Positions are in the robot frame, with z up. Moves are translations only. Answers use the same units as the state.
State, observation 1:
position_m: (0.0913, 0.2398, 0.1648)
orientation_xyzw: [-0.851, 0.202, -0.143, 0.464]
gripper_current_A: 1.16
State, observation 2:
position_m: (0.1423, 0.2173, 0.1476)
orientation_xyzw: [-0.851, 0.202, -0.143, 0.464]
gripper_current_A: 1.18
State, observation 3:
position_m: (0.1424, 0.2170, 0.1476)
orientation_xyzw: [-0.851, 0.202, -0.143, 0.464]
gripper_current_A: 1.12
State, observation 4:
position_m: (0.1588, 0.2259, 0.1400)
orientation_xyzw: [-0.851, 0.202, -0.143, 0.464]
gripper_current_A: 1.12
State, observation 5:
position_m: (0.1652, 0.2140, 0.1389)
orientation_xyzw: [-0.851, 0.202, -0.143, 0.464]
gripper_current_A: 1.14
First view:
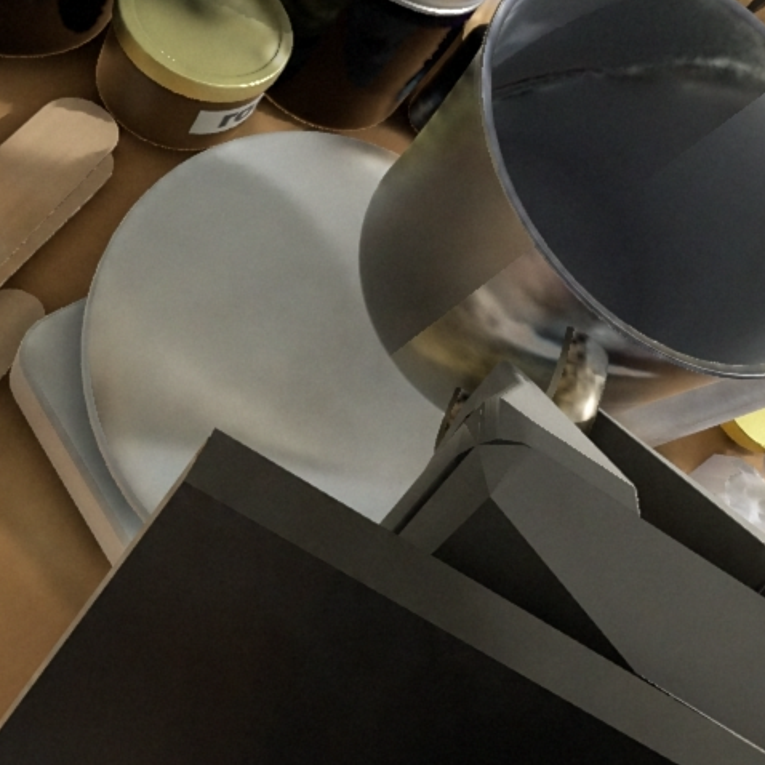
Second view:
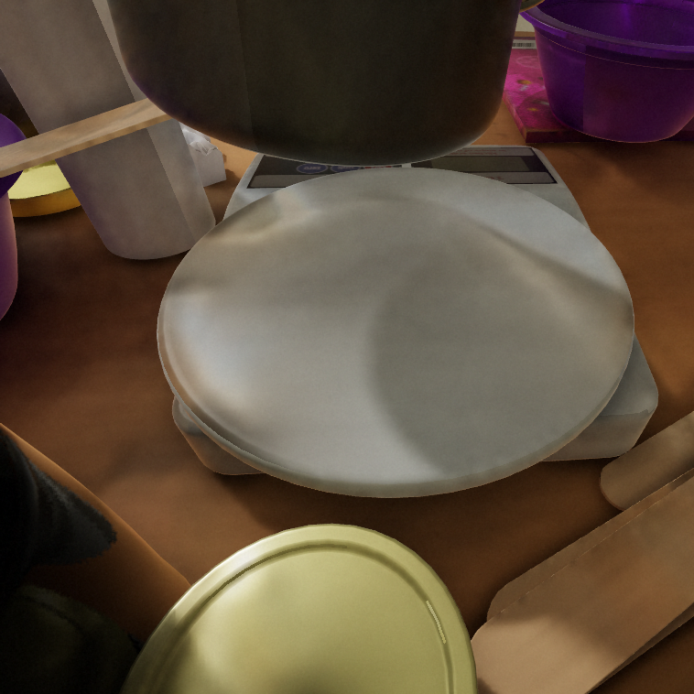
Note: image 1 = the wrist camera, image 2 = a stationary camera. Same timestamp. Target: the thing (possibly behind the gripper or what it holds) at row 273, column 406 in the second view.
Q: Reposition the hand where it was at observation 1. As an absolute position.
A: (0.0913, 0.2398, 0.1648)
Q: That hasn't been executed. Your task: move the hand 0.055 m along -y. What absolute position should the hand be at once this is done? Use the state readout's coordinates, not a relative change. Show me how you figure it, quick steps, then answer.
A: Now at (0.1652, 0.2140, 0.1389)
Move by (0.0000, -0.0550, 0.0000)
x: 0.1652 + 0.0000 = 0.1652
y: 0.2140 - 0.0550 = 0.1590
z: 0.1389 + 0.0000 = 0.1389
Final answer: (0.1652, 0.1590, 0.1389)
